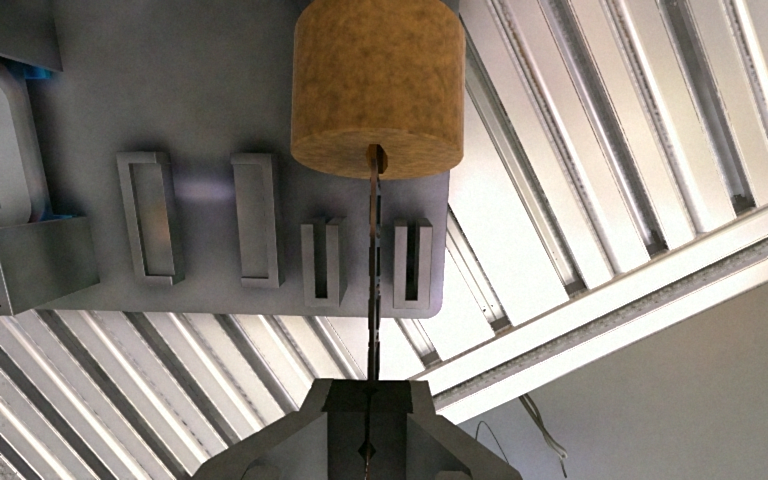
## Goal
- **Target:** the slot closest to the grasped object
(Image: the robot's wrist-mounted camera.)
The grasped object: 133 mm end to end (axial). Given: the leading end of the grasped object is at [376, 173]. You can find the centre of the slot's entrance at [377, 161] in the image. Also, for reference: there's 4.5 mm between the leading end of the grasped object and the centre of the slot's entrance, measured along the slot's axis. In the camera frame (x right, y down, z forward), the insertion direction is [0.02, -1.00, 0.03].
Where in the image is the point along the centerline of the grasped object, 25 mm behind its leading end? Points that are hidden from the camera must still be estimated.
[375, 254]
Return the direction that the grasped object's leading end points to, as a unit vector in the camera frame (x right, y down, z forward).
[0.01, -1.00, 0.05]
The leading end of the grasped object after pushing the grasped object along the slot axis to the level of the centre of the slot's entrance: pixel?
[376, 159]
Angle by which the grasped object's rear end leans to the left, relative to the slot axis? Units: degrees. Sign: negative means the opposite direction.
-0.7
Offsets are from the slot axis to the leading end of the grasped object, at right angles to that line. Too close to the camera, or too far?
Too close.
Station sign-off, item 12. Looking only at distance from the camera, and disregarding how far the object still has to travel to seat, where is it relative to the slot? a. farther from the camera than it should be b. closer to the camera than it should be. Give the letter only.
b
